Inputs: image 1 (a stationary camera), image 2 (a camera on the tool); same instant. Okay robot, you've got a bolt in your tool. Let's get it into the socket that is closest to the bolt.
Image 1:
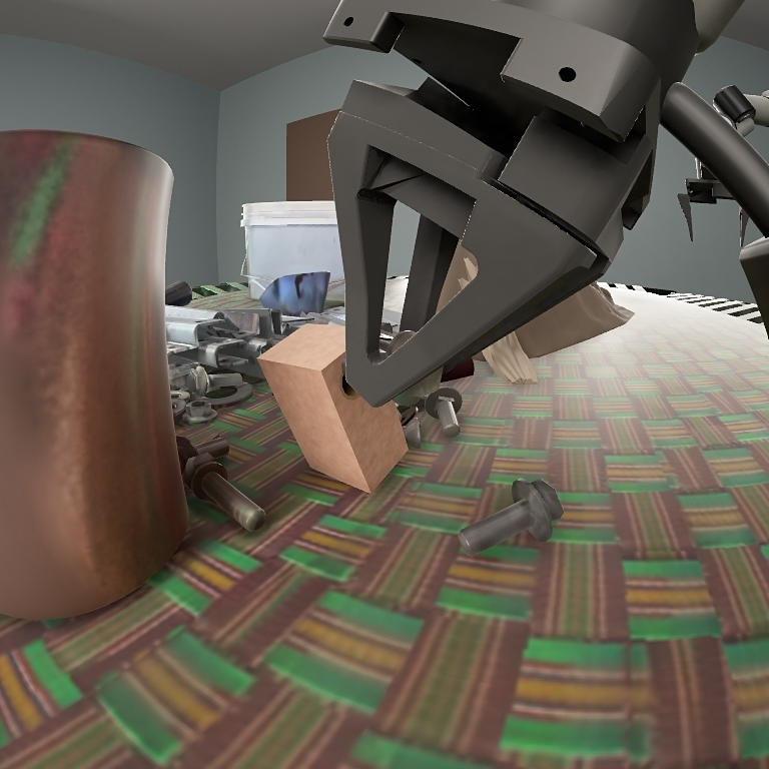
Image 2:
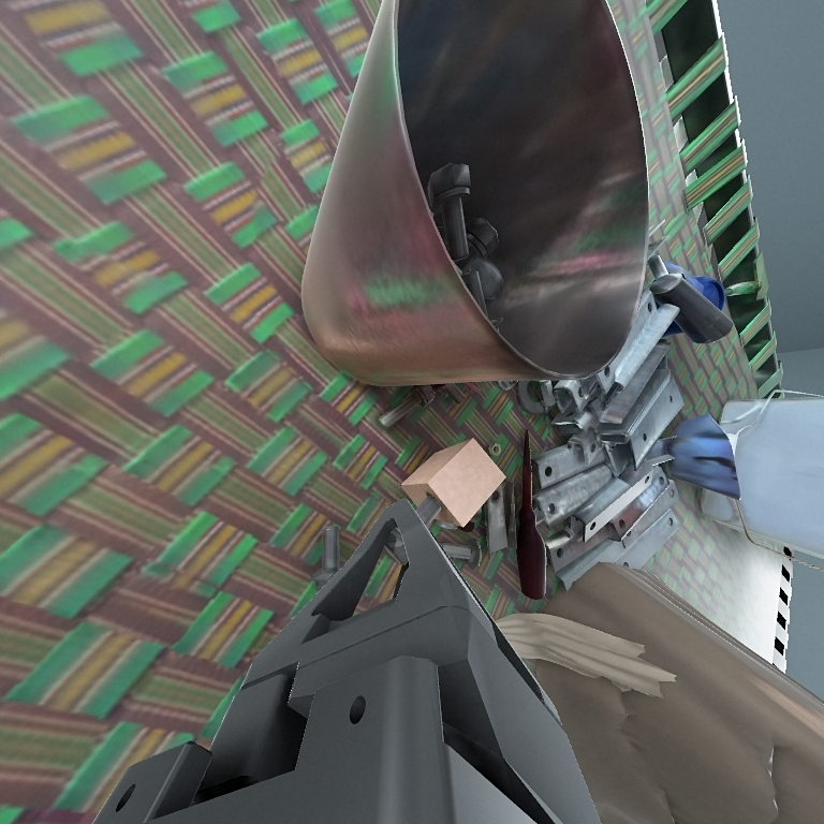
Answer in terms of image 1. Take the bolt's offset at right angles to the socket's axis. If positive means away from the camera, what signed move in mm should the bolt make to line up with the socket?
+5.8 mm
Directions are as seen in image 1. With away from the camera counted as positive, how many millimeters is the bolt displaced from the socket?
-5.8 mm
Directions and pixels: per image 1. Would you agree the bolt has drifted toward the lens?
Yes
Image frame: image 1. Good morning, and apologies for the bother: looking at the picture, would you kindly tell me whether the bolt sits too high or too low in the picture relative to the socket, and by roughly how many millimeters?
Too high, by 5.0 mm
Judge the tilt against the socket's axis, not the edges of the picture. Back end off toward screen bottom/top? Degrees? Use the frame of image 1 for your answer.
Toward screen top, 5°
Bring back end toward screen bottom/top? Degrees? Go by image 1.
Toward screen bottom, 5°
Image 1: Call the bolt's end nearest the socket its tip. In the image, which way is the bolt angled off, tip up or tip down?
Tip down
